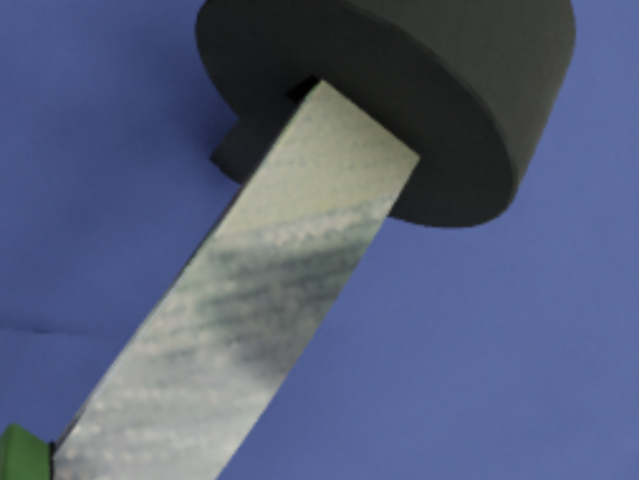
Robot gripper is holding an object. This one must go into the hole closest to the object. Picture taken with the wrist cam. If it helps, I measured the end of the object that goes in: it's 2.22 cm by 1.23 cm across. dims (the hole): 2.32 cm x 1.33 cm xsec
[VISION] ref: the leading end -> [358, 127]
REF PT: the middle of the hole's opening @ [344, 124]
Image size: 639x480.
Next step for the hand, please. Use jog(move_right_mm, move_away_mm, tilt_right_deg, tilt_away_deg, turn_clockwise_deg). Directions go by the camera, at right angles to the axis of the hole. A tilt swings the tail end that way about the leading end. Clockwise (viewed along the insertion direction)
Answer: jog(-2.6, 2.8, 0, -1, 6)
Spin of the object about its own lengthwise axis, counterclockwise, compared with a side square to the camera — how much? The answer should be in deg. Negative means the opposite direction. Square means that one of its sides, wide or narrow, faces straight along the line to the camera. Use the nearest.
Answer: -12
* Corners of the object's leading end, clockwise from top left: [299, 100], [322, 79], [420, 157], [389, 170]
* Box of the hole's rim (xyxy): [282, 74, 408, 167]
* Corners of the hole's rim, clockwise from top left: [282, 93], [312, 74], [408, 156], [371, 167]
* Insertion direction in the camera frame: [0.56, -0.76, 0.34]
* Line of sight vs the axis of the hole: 64°
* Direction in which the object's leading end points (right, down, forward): [0.56, -0.76, 0.32]
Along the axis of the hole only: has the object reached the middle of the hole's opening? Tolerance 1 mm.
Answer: Yes
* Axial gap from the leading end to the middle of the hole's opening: 0.5 mm
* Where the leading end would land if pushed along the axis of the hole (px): [359, 125]
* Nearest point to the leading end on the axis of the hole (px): [343, 126]
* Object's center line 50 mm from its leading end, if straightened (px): [202, 366]
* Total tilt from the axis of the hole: 1°
